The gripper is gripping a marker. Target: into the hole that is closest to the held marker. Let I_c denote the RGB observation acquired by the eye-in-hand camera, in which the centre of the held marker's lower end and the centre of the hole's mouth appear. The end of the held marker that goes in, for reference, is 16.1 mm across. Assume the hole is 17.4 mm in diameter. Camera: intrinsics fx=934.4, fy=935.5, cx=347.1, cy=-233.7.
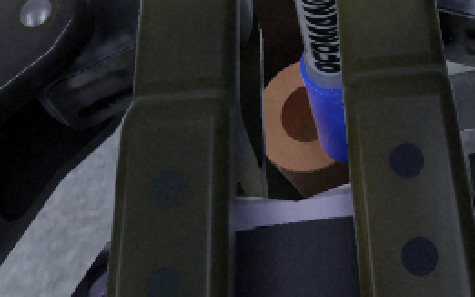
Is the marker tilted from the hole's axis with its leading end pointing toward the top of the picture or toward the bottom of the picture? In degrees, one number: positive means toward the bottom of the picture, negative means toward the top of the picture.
2

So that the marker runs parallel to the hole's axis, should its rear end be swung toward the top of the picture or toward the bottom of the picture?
down

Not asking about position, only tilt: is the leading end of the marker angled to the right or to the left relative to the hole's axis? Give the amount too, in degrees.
left, 11 degrees

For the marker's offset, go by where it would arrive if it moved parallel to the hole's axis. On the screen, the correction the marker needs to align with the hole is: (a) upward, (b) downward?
(a) upward
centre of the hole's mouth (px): (308, 112)
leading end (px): (346, 135)
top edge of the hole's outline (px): (309, 84)
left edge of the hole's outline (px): (281, 115)
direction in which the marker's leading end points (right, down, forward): [0.07, 0.68, 0.73]
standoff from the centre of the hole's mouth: 3 mm
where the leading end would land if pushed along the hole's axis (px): (349, 139)
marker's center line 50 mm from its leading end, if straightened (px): (296, 65)
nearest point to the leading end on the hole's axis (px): (305, 108)
